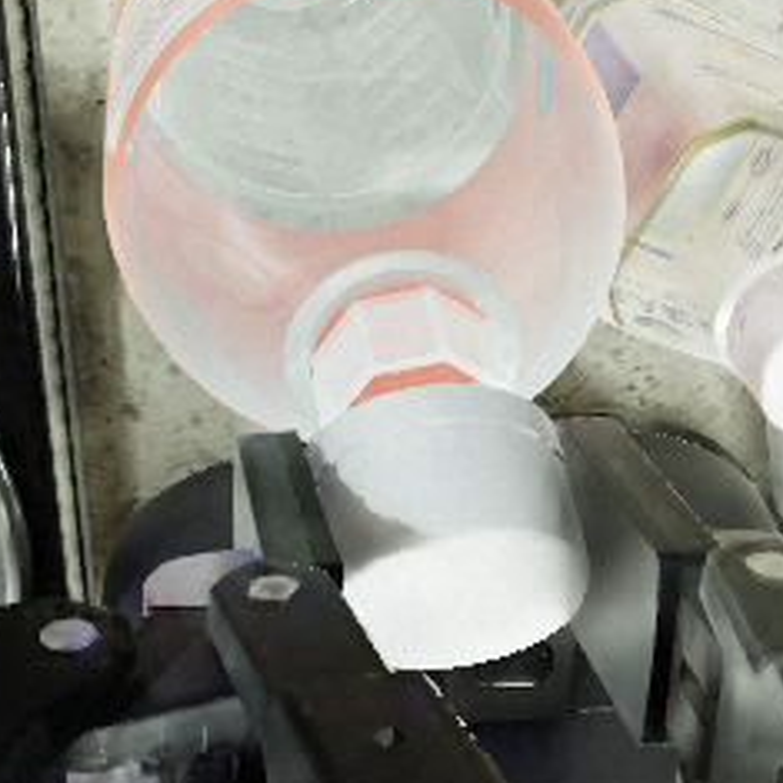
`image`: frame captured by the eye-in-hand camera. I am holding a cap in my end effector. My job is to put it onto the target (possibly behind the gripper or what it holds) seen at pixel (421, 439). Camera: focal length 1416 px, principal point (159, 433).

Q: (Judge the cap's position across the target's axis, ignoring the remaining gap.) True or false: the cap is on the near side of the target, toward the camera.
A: True

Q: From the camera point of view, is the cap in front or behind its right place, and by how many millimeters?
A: In front, 2.9 mm

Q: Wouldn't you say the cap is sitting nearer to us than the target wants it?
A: Yes

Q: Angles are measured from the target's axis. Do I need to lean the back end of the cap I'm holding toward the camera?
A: Yes.

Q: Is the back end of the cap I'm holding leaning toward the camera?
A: No.
